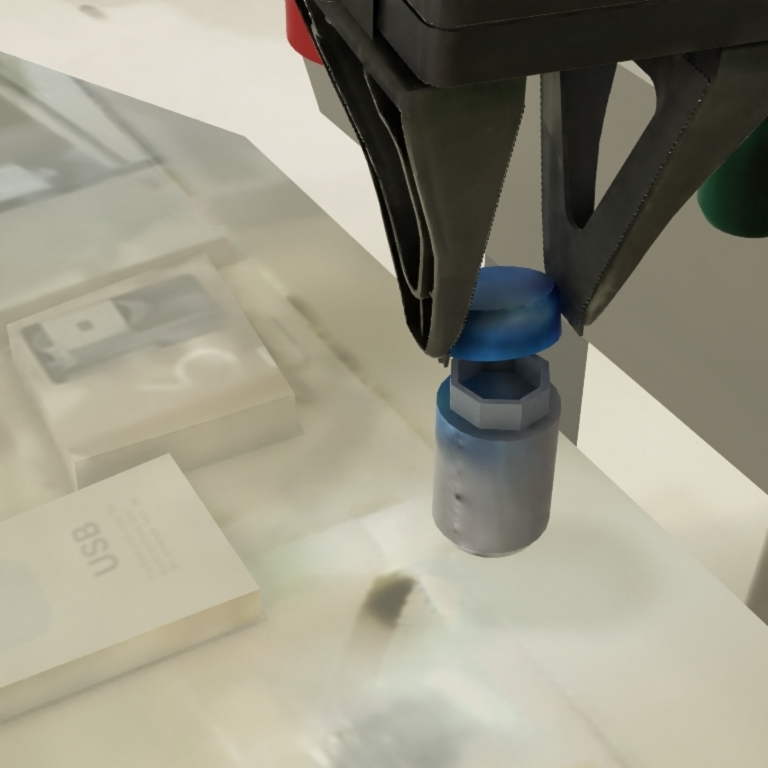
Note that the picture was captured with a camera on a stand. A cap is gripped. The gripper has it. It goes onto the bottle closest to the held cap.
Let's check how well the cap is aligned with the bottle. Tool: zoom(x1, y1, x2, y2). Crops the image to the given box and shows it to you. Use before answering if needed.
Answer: zoom(420, 270, 610, 460)
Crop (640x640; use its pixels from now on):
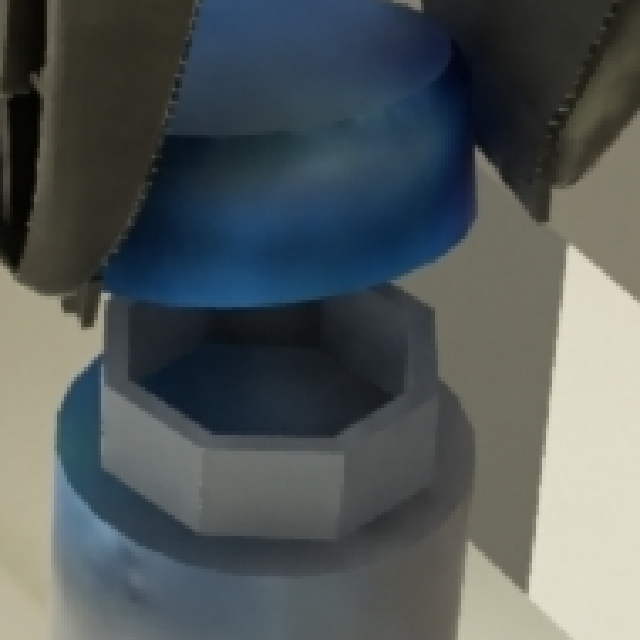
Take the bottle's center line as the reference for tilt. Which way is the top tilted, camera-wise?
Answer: Away from the camera.
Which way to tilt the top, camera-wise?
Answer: Toward the camera.
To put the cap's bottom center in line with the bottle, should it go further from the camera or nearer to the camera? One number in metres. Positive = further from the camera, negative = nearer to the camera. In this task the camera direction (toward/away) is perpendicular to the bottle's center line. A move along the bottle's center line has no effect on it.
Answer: -0.003
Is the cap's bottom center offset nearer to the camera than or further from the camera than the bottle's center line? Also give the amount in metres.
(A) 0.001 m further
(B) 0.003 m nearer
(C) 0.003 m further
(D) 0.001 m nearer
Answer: C
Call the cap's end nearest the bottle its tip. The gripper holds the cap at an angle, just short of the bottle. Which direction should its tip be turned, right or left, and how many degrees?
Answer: Left, 7 degrees
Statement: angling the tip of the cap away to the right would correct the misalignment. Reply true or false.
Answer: false
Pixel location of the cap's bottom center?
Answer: (253, 217)
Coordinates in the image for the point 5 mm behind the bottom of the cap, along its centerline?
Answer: (248, 137)
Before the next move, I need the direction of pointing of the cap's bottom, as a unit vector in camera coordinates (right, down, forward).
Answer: [0.09, 0.91, 0.40]
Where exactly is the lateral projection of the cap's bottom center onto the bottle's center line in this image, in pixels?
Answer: (276, 249)
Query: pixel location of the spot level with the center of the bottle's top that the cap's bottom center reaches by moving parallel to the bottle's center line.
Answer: (246, 313)
